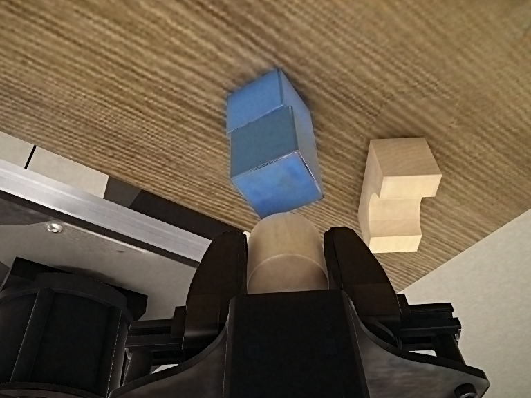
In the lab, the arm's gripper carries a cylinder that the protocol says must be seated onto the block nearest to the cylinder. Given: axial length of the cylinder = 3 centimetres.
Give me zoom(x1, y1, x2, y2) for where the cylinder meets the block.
zoom(140, 120, 410, 390)
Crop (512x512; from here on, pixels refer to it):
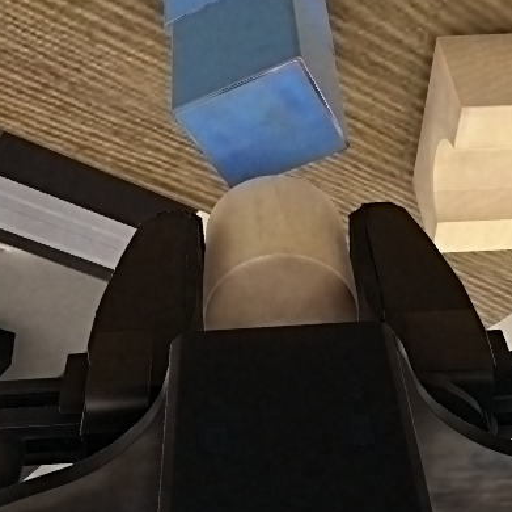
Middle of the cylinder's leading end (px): (274, 235)
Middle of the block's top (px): (264, 130)
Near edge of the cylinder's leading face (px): (268, 174)
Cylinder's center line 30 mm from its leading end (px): (281, 322)
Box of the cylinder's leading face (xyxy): [205, 174, 343, 291]
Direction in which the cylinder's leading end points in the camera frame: [-0.01, -0.45, 0.89]
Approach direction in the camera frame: [-0.05, -0.72, 0.69]
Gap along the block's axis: 15.4 mm
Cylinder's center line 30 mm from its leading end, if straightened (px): (286, 359)
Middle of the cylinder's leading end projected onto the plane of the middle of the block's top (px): (269, 180)
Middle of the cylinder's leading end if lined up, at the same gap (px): (269, 185)
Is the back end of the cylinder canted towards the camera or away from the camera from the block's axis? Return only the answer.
Towards
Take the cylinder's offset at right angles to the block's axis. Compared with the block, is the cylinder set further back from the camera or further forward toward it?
Further back
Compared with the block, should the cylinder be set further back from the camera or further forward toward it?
Further forward
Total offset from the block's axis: 16.2 mm
